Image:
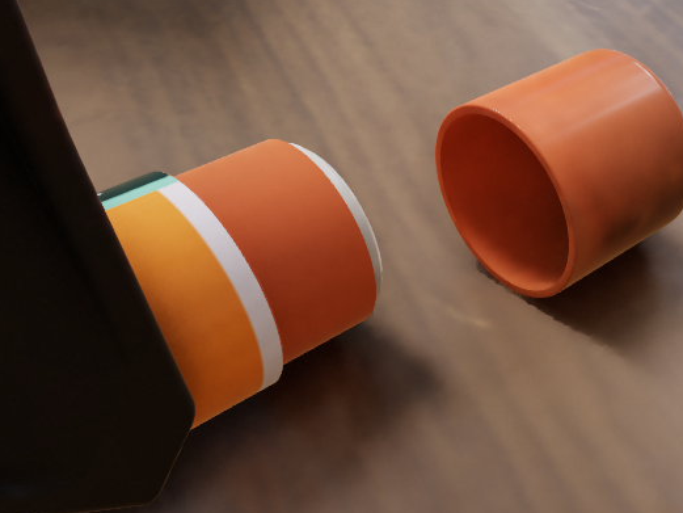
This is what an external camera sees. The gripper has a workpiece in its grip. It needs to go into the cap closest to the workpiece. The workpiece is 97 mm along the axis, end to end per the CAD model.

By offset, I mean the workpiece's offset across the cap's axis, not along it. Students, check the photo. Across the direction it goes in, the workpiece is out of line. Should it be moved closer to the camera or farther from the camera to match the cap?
Closer

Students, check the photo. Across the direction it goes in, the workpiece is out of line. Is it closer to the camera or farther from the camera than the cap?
Farther

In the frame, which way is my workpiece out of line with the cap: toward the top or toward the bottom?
top
